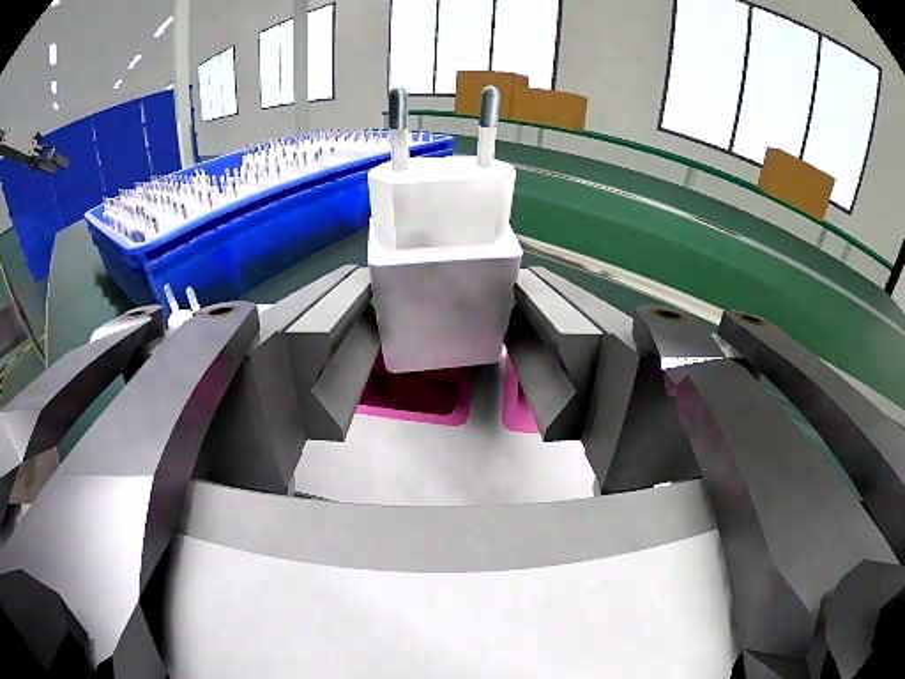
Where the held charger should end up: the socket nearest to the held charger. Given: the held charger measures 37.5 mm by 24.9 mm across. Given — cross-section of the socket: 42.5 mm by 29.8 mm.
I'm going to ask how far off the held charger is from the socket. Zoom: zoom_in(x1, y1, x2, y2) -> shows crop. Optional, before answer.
zoom_in(220, 0, 700, 480)
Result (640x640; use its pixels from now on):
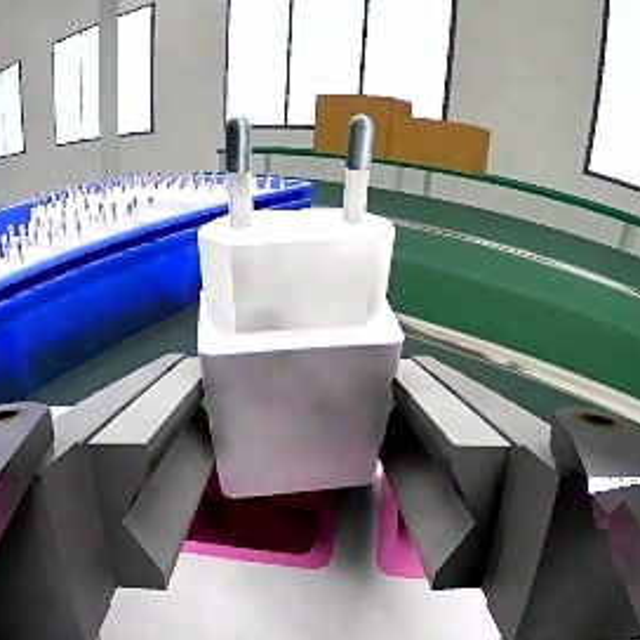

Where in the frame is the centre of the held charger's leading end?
(294, 453)

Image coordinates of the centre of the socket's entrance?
(239, 493)

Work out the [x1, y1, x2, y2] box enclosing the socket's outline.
[151, 440, 326, 556]

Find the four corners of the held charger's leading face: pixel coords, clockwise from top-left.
(219, 425), (356, 413), (377, 485), (222, 501)

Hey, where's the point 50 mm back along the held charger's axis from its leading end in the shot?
(297, 274)

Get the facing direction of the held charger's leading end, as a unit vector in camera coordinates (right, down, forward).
[-0.03, 0.65, 0.76]

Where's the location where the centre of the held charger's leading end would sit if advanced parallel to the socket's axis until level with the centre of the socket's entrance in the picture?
(296, 469)

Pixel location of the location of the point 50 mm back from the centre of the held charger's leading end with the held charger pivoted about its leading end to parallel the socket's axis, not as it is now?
(274, 296)

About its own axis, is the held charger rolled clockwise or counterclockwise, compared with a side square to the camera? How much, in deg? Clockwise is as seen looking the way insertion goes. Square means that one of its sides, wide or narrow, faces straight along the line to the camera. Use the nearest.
Counterclockwise, 8°

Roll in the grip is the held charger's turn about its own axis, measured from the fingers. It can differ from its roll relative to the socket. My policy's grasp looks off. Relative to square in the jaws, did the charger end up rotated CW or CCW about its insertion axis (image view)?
CCW

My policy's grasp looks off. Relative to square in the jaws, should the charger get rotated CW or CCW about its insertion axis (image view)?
CW

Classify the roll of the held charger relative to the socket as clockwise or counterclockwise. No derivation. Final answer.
Counterclockwise

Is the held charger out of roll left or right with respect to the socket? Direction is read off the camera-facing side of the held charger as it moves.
Right

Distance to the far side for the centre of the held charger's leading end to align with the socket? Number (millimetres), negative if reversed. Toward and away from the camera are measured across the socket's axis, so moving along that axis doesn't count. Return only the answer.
-3.0

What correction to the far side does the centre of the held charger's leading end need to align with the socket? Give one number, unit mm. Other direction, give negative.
-3.0

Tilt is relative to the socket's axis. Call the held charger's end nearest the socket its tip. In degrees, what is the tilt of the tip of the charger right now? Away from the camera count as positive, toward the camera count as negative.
-7°

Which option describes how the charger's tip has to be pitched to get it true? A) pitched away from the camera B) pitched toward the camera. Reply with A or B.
A

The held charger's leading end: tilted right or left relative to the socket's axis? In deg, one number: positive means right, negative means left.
-6

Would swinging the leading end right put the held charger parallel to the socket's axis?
Yes
